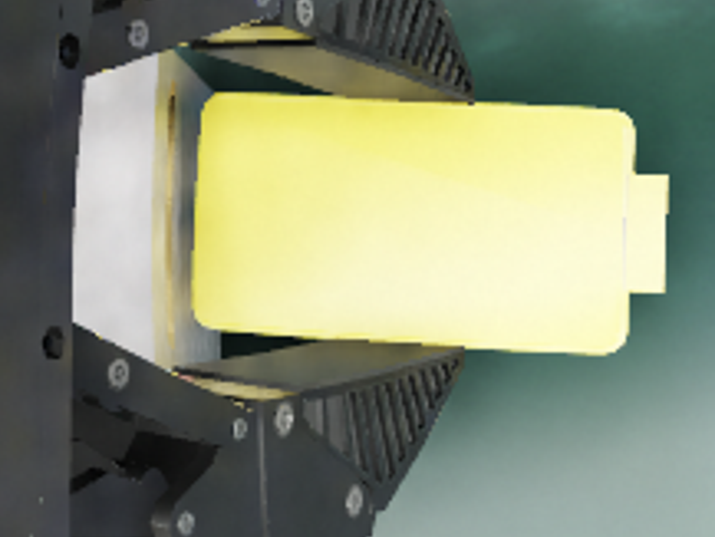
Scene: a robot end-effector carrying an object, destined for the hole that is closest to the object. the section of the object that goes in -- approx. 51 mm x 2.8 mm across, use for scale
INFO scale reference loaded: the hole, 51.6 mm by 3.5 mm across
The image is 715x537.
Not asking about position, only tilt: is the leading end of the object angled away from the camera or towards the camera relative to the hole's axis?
away

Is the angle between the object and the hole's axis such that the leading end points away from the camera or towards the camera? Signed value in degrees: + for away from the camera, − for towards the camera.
6

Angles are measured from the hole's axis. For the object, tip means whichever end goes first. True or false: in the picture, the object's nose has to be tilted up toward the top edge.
False

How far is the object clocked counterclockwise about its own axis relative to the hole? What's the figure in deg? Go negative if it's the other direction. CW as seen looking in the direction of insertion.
9

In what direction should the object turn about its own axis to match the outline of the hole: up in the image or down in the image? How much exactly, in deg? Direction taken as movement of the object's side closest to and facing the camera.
9° up

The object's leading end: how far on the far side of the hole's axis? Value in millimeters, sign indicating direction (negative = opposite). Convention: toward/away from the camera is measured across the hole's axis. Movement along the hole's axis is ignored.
4

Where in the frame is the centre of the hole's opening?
(168, 210)

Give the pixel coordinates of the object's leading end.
(195, 209)

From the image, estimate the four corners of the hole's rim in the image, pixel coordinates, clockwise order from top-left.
(170, 92), (174, 96), (173, 333), (167, 332)

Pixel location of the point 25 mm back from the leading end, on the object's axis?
(300, 215)

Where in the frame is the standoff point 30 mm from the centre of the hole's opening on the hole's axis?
(299, 204)

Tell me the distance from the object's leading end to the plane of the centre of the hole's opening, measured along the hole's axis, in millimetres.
5

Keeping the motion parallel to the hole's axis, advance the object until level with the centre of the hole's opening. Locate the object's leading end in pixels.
(174, 210)

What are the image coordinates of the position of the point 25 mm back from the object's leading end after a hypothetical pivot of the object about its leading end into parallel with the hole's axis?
(303, 204)
